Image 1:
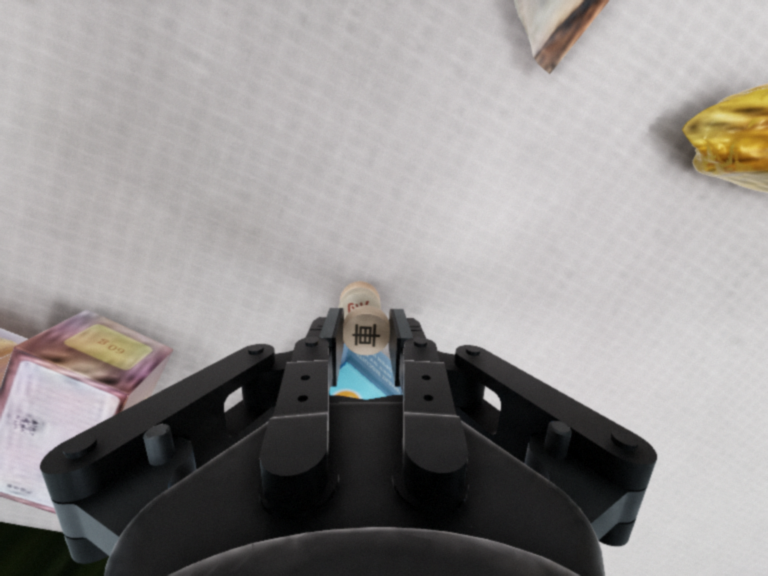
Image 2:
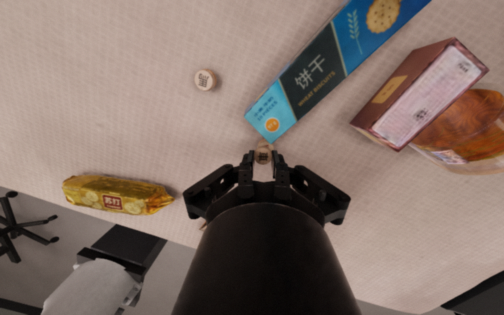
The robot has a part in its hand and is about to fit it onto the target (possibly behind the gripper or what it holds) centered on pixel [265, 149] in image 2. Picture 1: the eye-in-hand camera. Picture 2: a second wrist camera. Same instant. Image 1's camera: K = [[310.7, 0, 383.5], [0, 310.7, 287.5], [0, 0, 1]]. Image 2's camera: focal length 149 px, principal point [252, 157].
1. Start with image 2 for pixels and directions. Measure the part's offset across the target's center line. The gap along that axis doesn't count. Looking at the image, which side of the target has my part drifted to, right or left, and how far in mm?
Left, 3.8 mm
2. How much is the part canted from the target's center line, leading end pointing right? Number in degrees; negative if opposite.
-1.3
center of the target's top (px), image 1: [359, 312]
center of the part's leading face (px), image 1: [366, 325]
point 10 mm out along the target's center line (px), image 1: [359, 319]
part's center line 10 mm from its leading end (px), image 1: [366, 334]
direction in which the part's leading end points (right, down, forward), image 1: [-0.04, -0.35, 0.93]
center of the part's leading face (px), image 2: [262, 153]
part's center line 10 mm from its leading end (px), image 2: [263, 156]
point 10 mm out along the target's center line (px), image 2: [265, 152]
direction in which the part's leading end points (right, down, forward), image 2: [0.06, -0.37, 0.93]
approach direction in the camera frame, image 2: [0.08, -0.40, 0.91]
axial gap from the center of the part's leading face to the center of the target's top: 16.6 mm
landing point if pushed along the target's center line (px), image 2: [263, 149]
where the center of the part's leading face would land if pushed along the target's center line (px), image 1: [366, 313]
